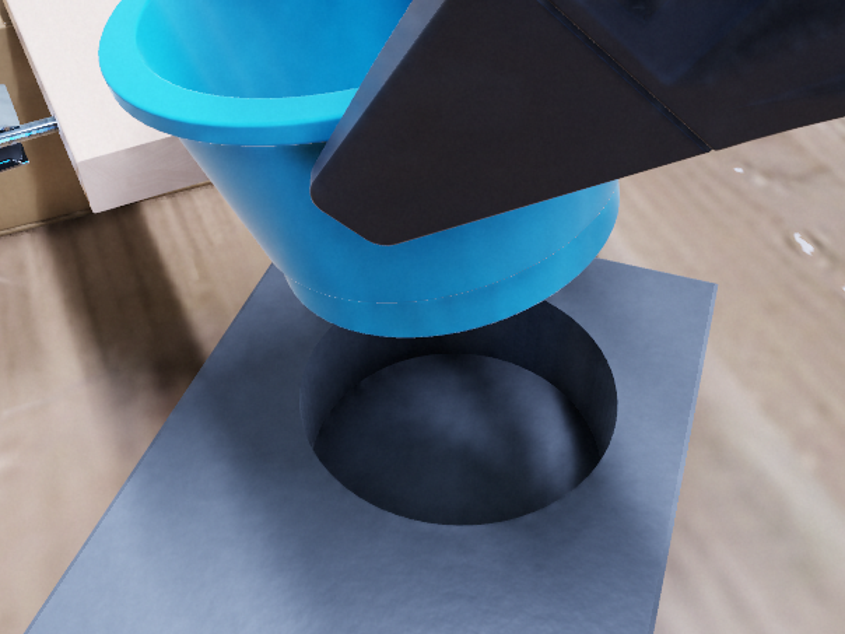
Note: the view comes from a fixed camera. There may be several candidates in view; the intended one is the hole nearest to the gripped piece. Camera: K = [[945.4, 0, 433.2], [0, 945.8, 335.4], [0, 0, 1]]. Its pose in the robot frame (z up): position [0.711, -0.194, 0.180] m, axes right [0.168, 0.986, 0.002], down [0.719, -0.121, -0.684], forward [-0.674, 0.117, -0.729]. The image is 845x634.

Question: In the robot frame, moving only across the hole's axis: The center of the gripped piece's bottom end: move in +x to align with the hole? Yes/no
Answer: no

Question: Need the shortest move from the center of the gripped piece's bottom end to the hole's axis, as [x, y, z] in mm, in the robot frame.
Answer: [-5.1, 3.9, 0.0]

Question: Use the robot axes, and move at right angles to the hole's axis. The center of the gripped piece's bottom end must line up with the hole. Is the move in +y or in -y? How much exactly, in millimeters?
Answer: +y, 4 mm

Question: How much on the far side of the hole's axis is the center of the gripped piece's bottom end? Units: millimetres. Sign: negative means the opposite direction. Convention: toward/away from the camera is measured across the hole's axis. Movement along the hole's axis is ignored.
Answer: -6

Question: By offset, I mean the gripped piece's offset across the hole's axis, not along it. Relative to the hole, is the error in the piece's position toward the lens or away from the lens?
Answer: Toward the lens

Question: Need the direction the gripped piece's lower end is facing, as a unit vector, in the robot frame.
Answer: [0.08, 0.21, -0.97]

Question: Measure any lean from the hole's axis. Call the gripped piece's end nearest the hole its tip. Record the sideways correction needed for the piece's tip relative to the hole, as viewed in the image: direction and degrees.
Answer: Left, 13°

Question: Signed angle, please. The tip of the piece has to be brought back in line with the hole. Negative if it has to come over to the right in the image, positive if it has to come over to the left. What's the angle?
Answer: 13°

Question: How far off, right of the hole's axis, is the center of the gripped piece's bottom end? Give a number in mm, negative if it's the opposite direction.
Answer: -3

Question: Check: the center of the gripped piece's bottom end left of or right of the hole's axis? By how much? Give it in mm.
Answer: left, 3 mm

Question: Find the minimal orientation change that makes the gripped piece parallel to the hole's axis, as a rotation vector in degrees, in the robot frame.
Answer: [-12, 5, 0]

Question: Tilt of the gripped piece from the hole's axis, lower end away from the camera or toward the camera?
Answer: toward

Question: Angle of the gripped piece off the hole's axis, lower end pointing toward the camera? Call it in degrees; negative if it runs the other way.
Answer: 2

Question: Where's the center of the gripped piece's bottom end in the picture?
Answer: (446, 216)

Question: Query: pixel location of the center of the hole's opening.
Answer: (458, 388)

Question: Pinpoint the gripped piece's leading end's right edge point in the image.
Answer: (619, 188)

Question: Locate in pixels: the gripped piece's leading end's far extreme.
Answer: (451, 123)

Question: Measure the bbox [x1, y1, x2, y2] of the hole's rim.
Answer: [299, 280, 617, 524]

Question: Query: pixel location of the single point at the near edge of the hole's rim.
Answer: (455, 525)

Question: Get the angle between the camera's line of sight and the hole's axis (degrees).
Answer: 40 degrees

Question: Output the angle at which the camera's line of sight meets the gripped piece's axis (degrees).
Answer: 54 degrees

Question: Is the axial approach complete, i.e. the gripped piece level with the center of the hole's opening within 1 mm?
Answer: no

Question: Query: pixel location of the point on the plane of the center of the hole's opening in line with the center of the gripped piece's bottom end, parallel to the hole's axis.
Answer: (443, 410)
